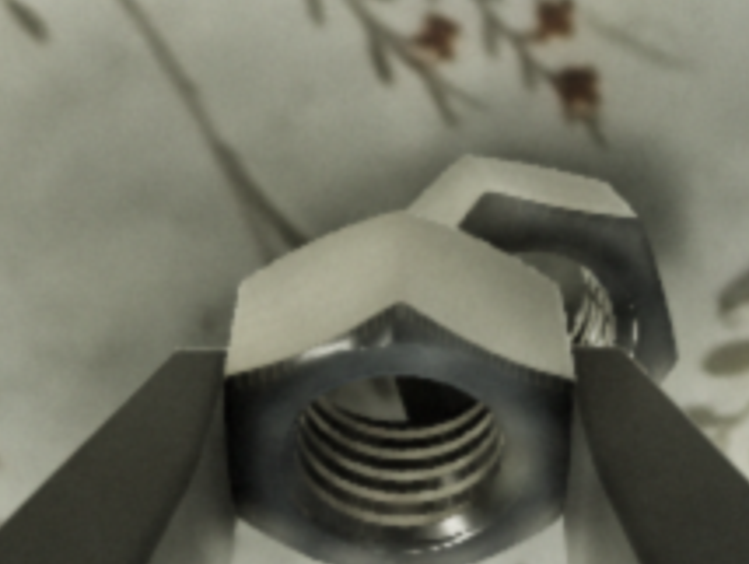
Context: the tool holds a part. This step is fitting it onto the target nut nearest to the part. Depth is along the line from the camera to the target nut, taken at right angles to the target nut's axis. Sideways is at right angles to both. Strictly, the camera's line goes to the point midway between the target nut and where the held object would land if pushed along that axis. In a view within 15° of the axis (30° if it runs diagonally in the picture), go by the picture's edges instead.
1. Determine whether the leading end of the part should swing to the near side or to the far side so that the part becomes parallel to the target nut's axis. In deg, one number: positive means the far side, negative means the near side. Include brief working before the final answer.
Leading end at (399, 341)
10 mm back along its center line: (398, 443)
If it were straight, that would be at (419, 407)
The difference has a component of 28.7 px to the far side
At about 13.27 px/mm, that's 28.7 / 13.27 = 2.2 mm
Its tail end leans asin(2.2 / 10) = 13° that way, so its leading end points to the near side
So: 13

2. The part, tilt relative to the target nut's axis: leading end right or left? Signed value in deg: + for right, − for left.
13

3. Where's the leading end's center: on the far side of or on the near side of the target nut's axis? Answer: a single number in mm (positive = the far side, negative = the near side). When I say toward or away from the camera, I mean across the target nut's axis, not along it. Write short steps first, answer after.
Leading end at (399, 341), target nut at (532, 343)
Gap along the axis ≈ 4.2 mm
Pushed straight on, it lands at (391, 317)
Its miss has a component of 80.5 px to the near side
Scale that way ≈ 11.45 px/mm
Offset = 80.5 / 11.45 = 7.0 mm
So: -7.0
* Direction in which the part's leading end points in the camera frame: [0.01, -0.49, 0.87]
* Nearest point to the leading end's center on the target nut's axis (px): (545, 367)
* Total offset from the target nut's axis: 11.8 mm
